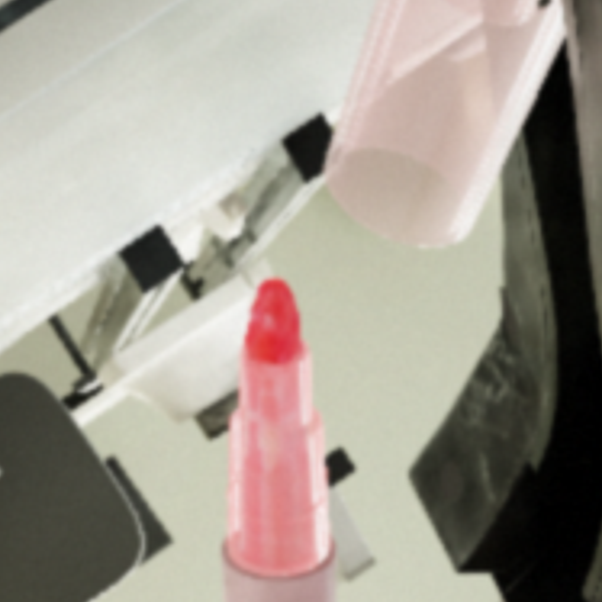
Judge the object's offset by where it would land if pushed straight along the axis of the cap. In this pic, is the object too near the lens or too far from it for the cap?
Too near

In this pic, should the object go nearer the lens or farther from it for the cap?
Farther

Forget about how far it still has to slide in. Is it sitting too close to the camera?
Yes

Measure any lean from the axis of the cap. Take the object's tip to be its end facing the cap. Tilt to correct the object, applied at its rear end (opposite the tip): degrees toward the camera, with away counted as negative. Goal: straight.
-12°

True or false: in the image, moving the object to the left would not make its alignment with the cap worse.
False

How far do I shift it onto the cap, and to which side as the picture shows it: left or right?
7.0 mm to the right

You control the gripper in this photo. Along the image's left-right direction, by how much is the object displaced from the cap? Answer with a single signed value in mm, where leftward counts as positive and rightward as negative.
+7.0 mm

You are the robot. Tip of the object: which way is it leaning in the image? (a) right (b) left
b
